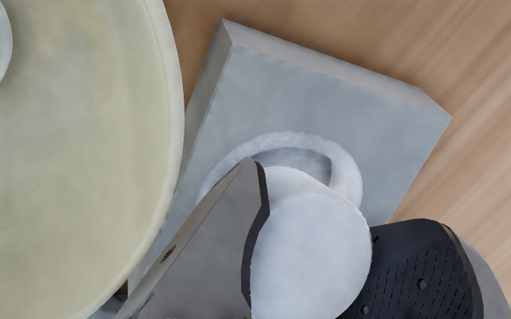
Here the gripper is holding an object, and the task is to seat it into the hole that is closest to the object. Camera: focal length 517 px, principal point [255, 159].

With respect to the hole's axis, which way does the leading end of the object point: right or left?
Left
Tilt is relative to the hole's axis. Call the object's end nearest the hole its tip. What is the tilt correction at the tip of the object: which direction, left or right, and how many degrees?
Right, 12°
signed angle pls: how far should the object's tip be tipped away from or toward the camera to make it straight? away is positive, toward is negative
-14°
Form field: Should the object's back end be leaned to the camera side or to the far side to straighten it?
The back end should be leaned 14° to the far side.
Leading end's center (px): [272, 230]
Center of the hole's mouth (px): [280, 206]
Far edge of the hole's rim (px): [297, 253]
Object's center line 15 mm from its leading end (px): [292, 251]
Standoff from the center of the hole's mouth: 9.3 mm
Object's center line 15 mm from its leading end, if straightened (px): [285, 267]
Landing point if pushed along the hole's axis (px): [265, 210]
